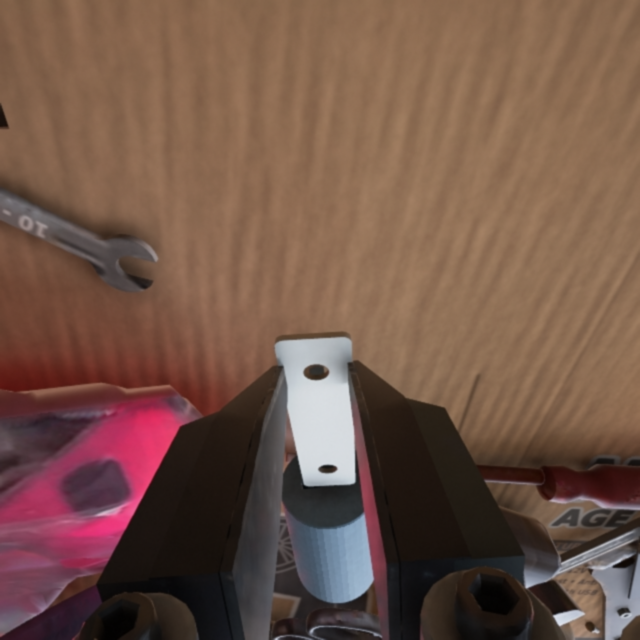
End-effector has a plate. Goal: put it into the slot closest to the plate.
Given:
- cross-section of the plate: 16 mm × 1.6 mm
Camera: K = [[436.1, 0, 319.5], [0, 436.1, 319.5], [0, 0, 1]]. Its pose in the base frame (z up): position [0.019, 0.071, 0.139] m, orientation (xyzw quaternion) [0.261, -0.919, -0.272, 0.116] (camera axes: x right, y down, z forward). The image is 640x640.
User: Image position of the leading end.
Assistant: (329, 482)
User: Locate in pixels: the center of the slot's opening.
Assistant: (328, 481)
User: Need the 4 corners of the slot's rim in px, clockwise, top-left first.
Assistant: (301, 479), (354, 473), (355, 483), (301, 489)
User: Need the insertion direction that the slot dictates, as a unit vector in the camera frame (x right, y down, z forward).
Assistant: [0.08, 0.82, 0.57]
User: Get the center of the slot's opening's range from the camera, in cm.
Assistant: 15.6 cm
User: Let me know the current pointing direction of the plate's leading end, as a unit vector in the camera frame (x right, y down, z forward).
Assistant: [0.07, 0.70, 0.71]
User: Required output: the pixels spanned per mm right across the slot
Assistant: 3.0
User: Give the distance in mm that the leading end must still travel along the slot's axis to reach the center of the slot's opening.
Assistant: 7.9 mm
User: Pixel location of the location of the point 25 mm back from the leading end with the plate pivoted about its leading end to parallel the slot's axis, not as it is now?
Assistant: (323, 428)
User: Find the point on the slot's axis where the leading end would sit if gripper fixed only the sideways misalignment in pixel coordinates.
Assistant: (326, 466)
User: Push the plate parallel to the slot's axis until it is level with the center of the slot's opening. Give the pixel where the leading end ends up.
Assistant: (331, 497)
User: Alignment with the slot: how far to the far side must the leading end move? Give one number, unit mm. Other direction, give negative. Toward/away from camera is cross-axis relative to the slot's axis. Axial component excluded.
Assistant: 6.1
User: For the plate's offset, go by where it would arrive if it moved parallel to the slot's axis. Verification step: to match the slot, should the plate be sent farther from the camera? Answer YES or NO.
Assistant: YES
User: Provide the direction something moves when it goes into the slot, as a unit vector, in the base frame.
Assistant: [-0.61, 0.79, 0.00]
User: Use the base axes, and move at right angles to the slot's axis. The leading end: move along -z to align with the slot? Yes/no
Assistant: Yes
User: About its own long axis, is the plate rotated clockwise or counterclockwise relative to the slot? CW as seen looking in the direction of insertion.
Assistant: Clockwise
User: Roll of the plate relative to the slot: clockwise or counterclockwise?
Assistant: Clockwise
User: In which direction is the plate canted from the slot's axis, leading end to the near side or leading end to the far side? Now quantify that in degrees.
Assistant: 10.5° to the far side
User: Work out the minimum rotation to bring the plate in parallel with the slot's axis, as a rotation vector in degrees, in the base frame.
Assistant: [8, 6, 0]
